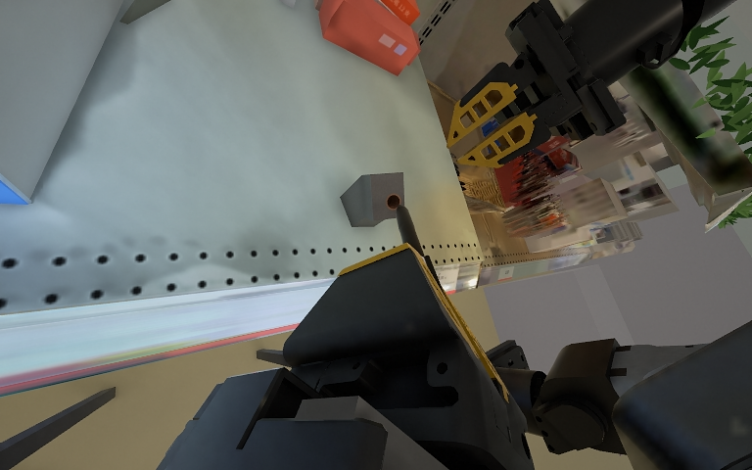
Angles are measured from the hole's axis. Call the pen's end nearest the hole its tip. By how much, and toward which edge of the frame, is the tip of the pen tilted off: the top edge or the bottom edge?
17° toward the top edge

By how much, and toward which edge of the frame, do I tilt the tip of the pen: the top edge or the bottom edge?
17° toward the bottom edge

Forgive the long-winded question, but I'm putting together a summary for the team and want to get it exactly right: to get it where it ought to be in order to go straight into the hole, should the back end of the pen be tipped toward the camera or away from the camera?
Away

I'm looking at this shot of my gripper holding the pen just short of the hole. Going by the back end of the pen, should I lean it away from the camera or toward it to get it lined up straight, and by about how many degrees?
Away from the camera, 14°

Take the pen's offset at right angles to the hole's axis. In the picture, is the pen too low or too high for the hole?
It's too low in the picture.

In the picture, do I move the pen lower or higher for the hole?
Move it higher in the picture.
